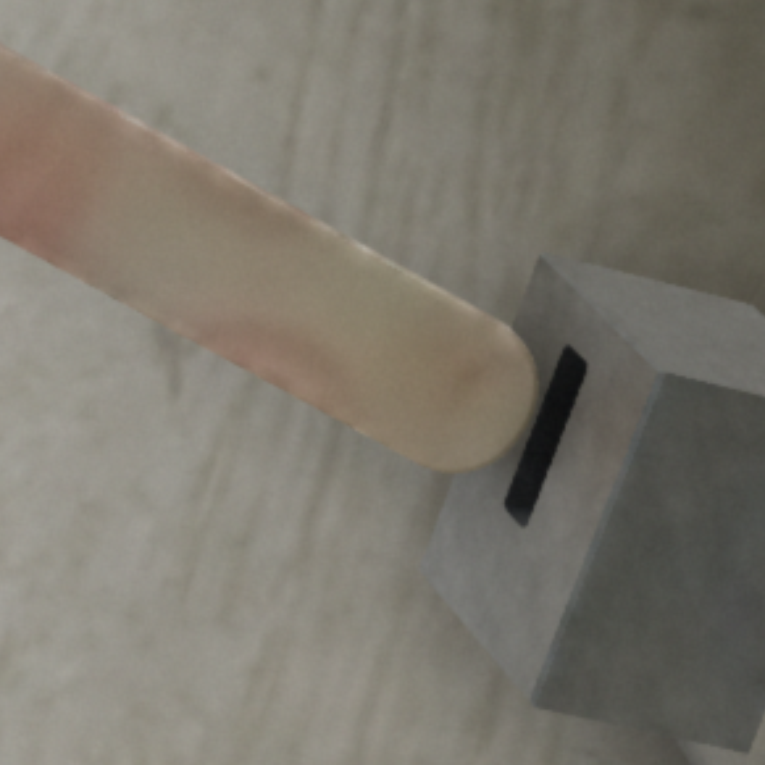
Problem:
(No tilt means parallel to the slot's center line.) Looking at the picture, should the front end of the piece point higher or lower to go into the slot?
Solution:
higher
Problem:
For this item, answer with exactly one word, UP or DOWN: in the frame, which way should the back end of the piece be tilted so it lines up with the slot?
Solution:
DOWN
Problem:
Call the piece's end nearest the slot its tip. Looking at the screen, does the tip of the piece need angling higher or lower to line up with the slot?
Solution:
Higher
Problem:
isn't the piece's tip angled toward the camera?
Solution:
yes
